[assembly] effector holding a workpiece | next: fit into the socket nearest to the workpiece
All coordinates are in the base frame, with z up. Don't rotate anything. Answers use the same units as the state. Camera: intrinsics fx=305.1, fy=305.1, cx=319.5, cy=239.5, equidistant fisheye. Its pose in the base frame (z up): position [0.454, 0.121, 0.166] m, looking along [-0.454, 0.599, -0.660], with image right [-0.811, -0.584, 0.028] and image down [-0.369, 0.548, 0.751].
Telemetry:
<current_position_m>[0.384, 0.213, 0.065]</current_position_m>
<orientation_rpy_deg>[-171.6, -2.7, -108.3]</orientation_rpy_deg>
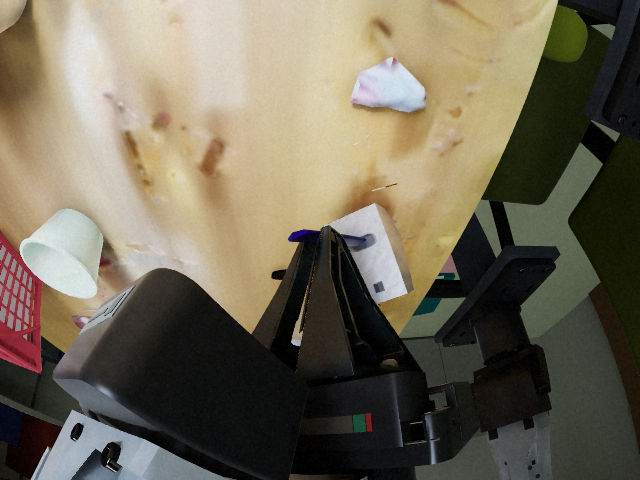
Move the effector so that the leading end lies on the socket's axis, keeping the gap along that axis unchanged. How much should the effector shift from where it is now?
[0.000, -0.001, 0.000]
